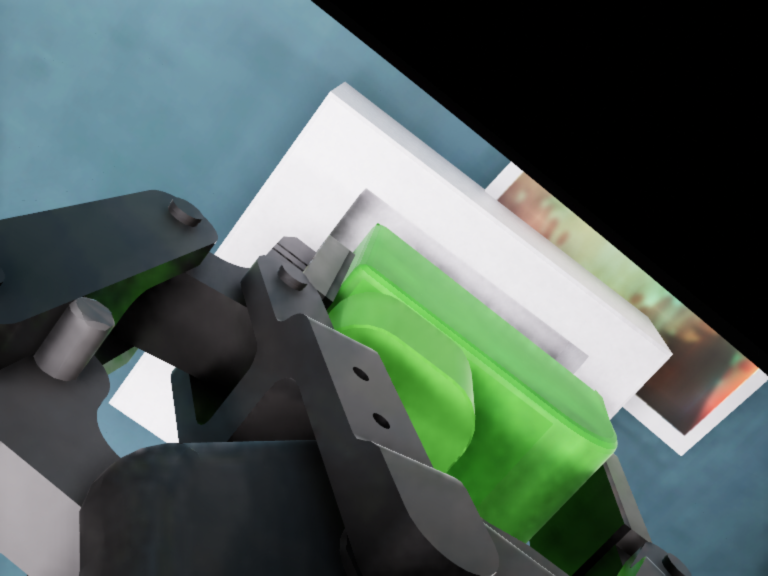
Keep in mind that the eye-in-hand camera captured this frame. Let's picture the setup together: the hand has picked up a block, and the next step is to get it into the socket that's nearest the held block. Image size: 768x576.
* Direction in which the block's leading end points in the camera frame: [0.07, -0.26, 0.96]

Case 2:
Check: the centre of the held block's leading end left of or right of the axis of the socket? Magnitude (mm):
Right, 3.2 mm
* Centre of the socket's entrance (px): (393, 376)

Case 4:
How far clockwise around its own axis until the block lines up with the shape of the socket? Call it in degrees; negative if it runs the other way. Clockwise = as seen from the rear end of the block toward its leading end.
-1
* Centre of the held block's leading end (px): (403, 411)
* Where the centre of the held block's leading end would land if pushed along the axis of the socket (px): (405, 388)

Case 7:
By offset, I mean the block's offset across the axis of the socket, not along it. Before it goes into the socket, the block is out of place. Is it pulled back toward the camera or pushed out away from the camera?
Pushed out

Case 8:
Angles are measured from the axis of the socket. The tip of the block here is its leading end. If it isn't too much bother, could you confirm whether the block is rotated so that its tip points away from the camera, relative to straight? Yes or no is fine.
Yes

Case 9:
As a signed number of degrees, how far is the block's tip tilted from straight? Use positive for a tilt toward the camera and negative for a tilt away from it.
-3°
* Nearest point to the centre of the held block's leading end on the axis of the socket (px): (390, 398)
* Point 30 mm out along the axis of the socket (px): (385, 435)
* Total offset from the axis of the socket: 4.3 mm
